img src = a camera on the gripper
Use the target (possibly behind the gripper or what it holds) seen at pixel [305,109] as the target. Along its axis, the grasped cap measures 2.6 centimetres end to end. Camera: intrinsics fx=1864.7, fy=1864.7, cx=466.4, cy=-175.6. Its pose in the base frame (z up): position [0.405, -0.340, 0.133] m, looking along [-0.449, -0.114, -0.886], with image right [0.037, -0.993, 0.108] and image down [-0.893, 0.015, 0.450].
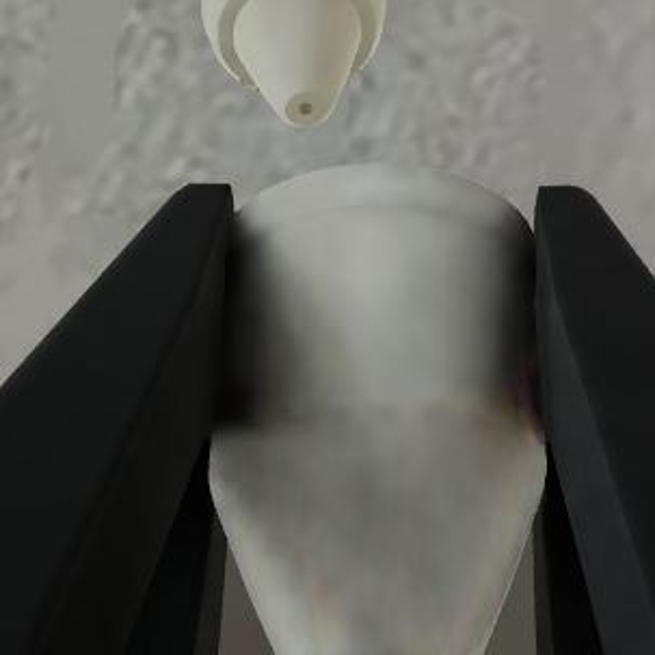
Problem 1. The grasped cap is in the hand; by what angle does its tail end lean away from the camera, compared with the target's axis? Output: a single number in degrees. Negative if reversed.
18
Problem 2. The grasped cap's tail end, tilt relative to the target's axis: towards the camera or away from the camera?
Away
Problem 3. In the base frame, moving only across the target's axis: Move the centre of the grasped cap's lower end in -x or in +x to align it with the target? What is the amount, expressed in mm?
0 mm
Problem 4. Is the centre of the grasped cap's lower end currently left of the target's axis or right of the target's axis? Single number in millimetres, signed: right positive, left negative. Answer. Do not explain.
4
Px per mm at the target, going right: 14.9
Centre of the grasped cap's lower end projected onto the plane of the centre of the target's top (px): (361, 105)
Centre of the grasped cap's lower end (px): (375, 253)
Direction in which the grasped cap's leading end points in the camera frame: [-0.05, -0.71, 0.71]
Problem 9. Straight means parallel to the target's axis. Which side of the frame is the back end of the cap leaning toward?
Left
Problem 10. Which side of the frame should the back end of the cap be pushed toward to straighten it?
Right
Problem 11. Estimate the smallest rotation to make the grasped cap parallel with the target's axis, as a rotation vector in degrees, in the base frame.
[3, 18, 0]
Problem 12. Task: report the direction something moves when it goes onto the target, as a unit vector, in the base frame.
[0.00, 0.00, -1.00]
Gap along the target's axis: 15 mm
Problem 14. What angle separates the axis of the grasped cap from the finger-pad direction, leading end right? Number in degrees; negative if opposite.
-2
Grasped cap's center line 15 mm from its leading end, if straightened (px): (394, 437)
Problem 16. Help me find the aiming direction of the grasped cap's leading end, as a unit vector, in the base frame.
[0.31, -0.05, -0.95]
